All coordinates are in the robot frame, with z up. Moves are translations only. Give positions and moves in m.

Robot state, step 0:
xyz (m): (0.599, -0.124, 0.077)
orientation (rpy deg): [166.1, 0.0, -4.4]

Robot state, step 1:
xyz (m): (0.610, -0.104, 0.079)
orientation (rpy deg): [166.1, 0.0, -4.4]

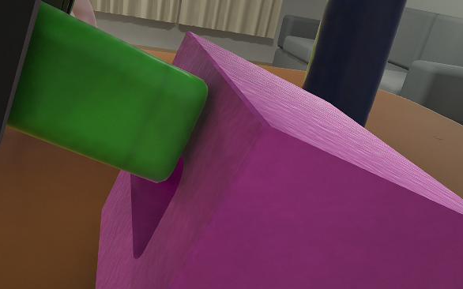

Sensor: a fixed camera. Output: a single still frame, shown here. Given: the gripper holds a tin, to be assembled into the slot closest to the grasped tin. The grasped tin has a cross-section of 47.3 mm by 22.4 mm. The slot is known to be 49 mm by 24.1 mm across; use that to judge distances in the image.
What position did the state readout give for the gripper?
(0.610, -0.104, 0.079)
